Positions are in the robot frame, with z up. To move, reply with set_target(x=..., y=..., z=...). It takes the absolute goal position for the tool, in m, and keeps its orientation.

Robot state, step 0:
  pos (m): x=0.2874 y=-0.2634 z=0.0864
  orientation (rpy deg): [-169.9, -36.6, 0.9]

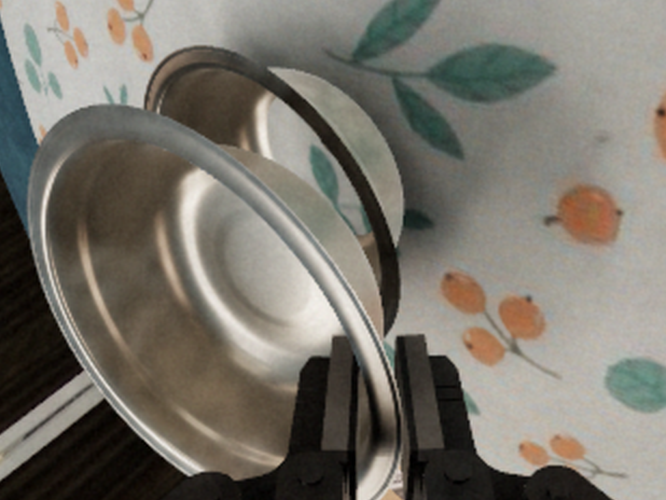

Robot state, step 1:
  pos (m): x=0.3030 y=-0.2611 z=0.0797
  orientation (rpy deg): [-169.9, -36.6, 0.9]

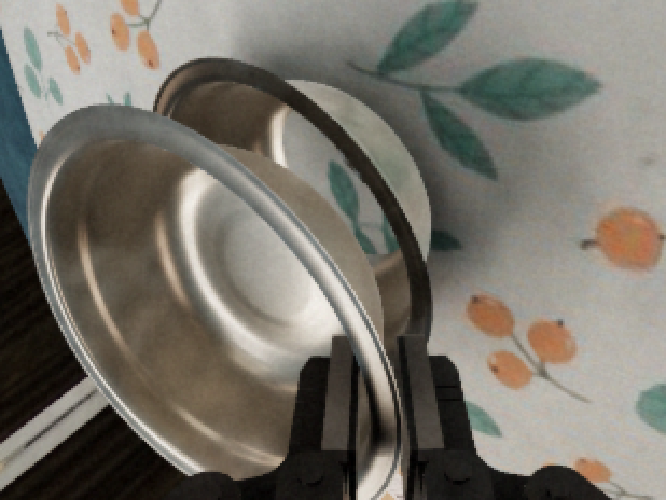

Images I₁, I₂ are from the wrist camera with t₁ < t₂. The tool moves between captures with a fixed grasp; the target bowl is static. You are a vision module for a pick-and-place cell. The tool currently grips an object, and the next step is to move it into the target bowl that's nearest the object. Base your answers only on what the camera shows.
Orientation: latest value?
[-169.9, -36.6, 0.9]
